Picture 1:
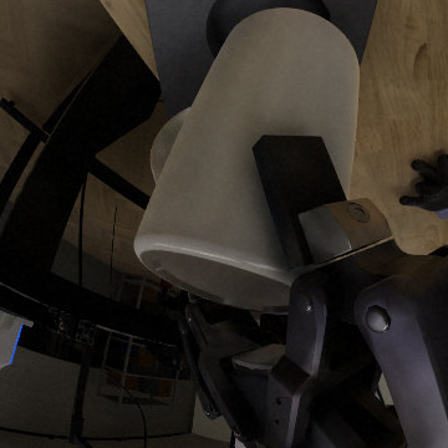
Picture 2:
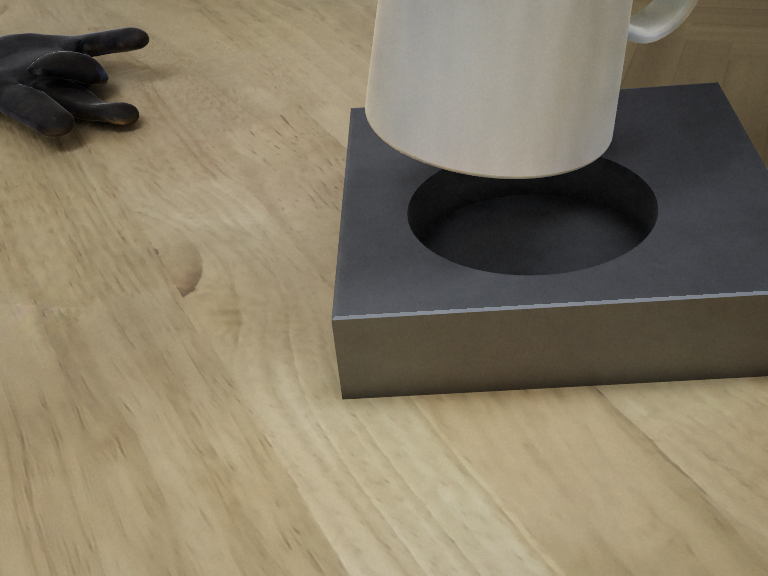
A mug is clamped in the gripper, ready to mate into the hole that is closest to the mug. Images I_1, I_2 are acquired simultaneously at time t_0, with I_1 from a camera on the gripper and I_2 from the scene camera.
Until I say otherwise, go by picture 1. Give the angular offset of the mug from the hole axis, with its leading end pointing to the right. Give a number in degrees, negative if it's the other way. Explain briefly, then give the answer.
Leading end at (288, 71)
50 mm back along its center line: (272, 129)
If it were straight, that would be at (288, 131)
The difference has a component of 15.9 px to the left
At about 2.08 px/mm, that's 15.9 / 2.08 = 7.6 mm
Its back end leans asin(7.6 / 50) = 9° that way, so its leading end points to the right
Final answer: +9
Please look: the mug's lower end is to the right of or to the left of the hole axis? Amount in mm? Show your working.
Leading end at (288, 71), hole at (269, 36)
Gap along the axis ≈ 32.3 mm
Pushed straight in, it lands at (288, 45)
Its miss has a component of 19.9 px to the right
Scale that way ≈ 1.46 px/mm
Offset = 19.9 / 1.46 = 13.6 mm
Final answer: Right, 13.6 mm
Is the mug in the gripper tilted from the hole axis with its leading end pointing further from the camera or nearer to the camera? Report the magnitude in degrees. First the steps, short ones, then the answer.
Leading end at (288, 71)
50 mm back along its center line: (272, 129)
If it were straight, that would be at (288, 131)
The difference has a component of 1.0 px nearer to the camera
At about 1.44 px/mm, that's 1.0 / 1.44 = 0.7 mm
Its back end leans asin(0.7 / 50) = 1° that way, so its leading end points further from the camera
Final answer: Further, 1°
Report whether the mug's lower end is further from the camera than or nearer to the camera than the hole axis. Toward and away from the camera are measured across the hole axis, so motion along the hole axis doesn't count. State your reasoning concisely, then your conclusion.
Picture 1: leading end at (288, 71), hole at (269, 36)
Picture 2: leading end at (488, 119), hole at (530, 206)
Let g be the gap along the axis, d the offset away from picture 1's camera, and s the offset to the right in picture 1
s ≈ 13.6 mm
In picture 1 it looks 19.7 mm out along the axis: 0.48 g + 0.88 d - 0.06 s = 19.7
In picture 2 it looks 29.8 mm out along the axis: 0.86 g + 0.51 d - 0.06 s = 29.8
Solving: g = 32.2 mm, d = 5.8 mm
Final answer: Further
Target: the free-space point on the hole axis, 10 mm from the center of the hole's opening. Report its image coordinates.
(268, 44)
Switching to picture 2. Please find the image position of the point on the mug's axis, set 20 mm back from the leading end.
(495, 64)
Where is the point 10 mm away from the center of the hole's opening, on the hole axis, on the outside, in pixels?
(530, 181)
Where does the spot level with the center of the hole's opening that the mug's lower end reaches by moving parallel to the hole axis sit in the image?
(490, 201)
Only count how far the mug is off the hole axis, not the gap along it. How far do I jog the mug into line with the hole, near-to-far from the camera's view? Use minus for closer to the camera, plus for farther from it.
-4.3 mm
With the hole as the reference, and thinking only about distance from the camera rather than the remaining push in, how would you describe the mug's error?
Further from the camera than the target
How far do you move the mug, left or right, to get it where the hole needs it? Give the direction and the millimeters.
14.1 mm right
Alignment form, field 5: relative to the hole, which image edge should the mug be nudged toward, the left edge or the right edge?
Right edge
